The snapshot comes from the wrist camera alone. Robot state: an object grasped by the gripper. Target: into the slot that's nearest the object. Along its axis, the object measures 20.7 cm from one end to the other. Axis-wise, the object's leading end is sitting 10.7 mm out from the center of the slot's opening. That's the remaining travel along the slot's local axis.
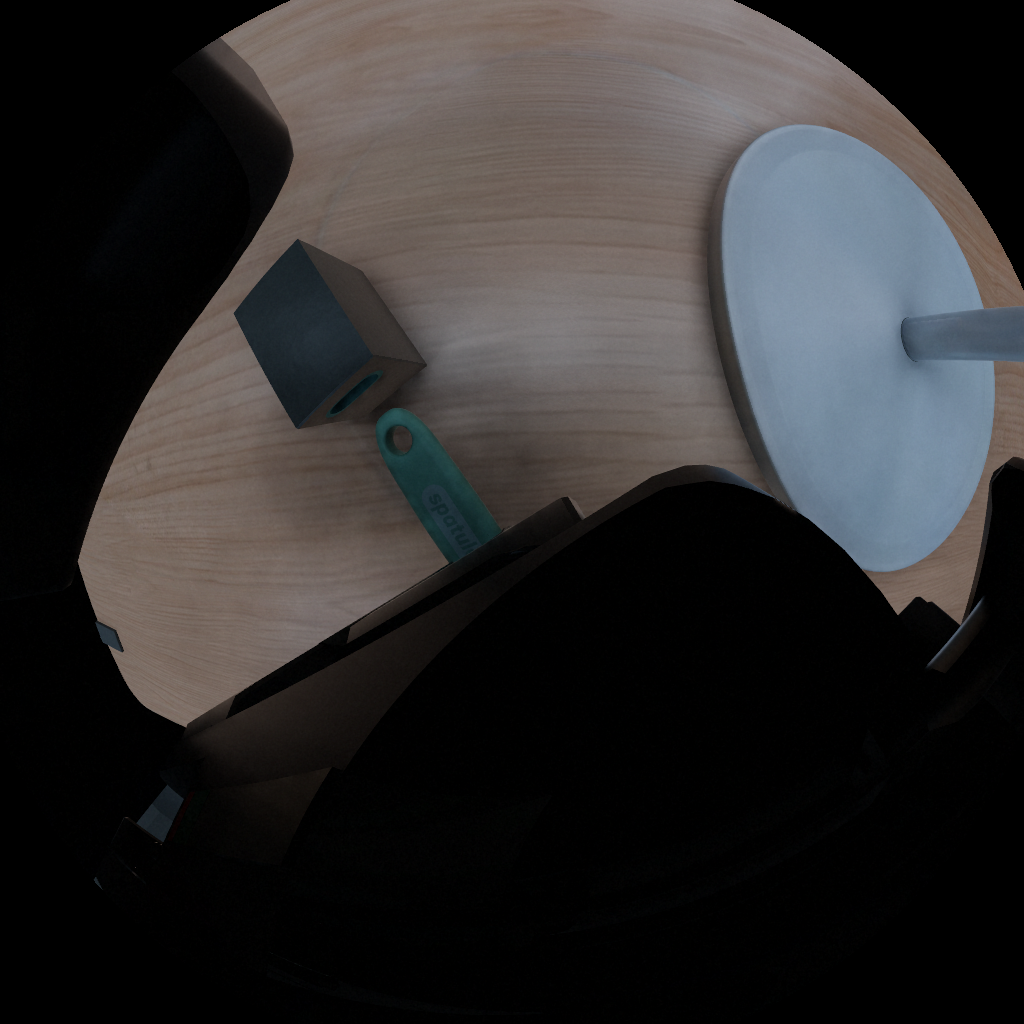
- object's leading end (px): (385, 413)
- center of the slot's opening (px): (353, 394)
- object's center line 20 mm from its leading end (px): (427, 476)
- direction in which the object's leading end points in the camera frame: [-0.54, -0.82, -0.18]
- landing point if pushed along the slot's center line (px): (364, 381)
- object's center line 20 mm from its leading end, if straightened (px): (428, 476)
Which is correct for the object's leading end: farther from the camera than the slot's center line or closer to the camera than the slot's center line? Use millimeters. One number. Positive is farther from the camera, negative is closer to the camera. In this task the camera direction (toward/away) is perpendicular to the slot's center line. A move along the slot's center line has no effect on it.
-4
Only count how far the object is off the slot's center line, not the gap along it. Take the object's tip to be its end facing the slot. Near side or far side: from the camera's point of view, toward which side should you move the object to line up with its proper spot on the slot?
Far side
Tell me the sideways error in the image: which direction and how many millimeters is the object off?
Right, 4 mm
